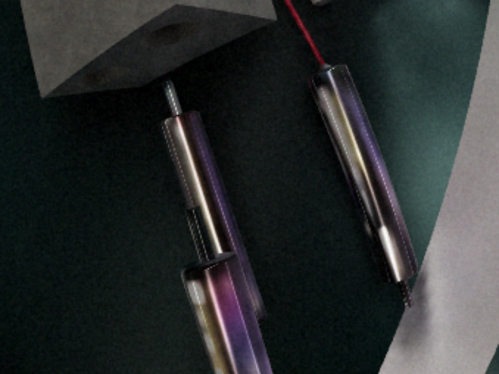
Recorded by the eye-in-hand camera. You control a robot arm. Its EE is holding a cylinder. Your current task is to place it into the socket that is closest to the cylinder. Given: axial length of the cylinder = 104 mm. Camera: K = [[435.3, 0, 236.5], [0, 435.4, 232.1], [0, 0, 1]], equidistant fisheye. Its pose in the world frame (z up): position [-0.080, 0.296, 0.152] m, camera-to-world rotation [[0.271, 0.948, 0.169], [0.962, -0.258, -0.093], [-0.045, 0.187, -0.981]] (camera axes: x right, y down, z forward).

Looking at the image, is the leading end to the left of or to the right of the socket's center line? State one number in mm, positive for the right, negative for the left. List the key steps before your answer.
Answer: Leading end at (192, 207), socket at (171, 35)
Gap along the axis ≈ 33.6 mm
Pushed straight in, it lands at (143, 36)
Its miss has a component of 26.7 px to the left
Scale that way ≈ 5.23 px/mm
Offset = 26.7 / 5.23 = 5.1 mm
So: -5.1
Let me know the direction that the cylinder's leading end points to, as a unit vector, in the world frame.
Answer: [-1.00, -0.02, -0.07]
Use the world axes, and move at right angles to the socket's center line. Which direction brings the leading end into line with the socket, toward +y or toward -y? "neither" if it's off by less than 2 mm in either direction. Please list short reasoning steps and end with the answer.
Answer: Move to the right ≈ 5.1 mm, along [0.00, 0.99, -0.15]
Move away from the viewer ≈ 3.7 mm, along [0.00, -0.15, -0.99]
y: 5.1 × 0.99 + 3.7 × -0.15 = 4.5 mm
So: +y
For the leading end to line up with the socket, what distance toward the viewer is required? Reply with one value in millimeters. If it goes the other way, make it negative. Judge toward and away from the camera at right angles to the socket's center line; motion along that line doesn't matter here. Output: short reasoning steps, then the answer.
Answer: Leading end at (192, 207), socket at (171, 35)
Gap along the axis ≈ 33.6 mm
Pushed straight in, it lands at (143, 36)
Its miss has a component of 5.7 px toward the viewer
Scale that way ≈ 1.56 px/mm
Offset = 5.7 / 1.56 = 3.7 mm
So: -3.7
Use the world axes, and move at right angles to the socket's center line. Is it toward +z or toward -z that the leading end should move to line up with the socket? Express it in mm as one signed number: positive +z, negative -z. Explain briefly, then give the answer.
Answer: Move to the right ≈ 5.1 mm, along [0.00, 0.99, -0.15]
Move away from the viewer ≈ 3.7 mm, along [0.00, -0.15, -0.99]
z: 5.1 × -0.15 + 3.7 × -0.99 = -4.4 mm
So: -4.4
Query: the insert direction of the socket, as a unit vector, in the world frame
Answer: [-1.00, 0.00, 0.00]
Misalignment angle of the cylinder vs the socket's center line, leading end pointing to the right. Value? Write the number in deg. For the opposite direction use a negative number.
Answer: 0
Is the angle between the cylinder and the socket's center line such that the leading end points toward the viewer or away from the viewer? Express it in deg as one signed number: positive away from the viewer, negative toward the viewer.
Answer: +4
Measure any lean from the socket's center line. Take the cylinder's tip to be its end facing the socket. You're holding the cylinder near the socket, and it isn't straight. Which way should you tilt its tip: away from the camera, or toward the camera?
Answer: toward
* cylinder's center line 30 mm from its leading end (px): (238, 354)
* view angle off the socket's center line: 72 degrees
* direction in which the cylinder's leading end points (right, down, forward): [-0.28, -0.95, -0.10]
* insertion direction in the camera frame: [-0.27, -0.95, -0.17]
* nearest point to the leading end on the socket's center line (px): (217, 198)
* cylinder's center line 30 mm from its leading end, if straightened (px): (236, 350)
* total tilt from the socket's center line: 4 degrees
